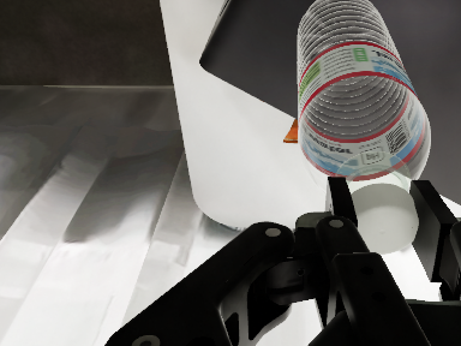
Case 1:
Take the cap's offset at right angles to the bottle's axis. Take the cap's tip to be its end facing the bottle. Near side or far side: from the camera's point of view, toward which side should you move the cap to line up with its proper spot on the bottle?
Far side
